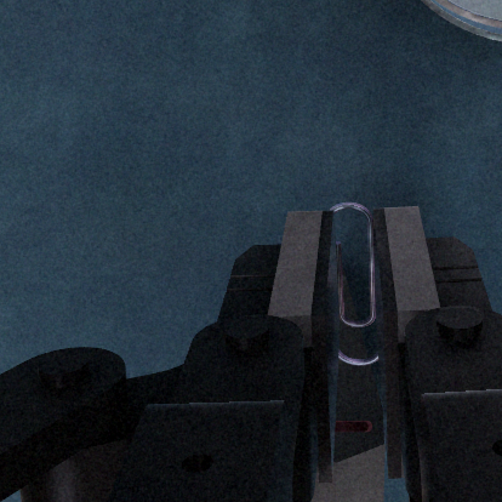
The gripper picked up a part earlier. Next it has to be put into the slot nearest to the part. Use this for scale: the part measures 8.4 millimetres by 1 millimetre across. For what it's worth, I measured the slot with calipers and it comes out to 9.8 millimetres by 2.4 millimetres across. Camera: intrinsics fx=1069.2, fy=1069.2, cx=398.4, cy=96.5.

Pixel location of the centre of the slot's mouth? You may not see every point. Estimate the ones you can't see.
[337, 426]
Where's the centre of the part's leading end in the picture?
[359, 365]
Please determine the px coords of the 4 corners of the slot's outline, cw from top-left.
[307, 421], [368, 421], [368, 431], [306, 431]
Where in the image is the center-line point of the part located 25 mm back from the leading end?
[352, 224]
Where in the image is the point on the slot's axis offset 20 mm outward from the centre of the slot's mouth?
[338, 319]
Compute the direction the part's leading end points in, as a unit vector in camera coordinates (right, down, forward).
[0.02, 0.93, 0.37]
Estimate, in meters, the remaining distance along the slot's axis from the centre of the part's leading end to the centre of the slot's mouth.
0.0111 m
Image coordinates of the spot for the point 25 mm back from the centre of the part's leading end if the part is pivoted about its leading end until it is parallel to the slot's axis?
[361, 223]
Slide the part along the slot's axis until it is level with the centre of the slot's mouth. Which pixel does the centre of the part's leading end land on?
[358, 423]
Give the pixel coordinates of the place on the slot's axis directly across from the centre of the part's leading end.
[338, 367]
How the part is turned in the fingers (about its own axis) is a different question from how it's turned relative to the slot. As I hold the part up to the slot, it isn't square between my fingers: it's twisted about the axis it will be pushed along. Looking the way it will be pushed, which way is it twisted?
Clockwise
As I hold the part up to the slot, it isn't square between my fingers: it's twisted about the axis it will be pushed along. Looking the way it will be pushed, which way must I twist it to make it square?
Counterclockwise
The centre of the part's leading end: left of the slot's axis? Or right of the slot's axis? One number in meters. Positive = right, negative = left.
+0.0033
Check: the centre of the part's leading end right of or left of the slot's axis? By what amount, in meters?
Right, 0.0033 m
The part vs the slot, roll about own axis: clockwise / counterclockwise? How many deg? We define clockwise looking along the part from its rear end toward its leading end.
Clockwise, 7°
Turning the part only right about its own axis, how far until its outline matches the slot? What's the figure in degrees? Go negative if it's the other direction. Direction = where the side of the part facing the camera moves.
+7
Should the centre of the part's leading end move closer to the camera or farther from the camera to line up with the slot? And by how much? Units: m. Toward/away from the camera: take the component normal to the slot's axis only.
Closer, 0.0007 m
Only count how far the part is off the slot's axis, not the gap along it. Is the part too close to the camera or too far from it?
Too far
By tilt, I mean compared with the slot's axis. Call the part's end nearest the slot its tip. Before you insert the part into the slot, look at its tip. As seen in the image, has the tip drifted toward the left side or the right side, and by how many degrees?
The right side, 3 degrees
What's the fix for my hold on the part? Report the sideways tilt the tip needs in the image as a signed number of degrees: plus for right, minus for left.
-3°
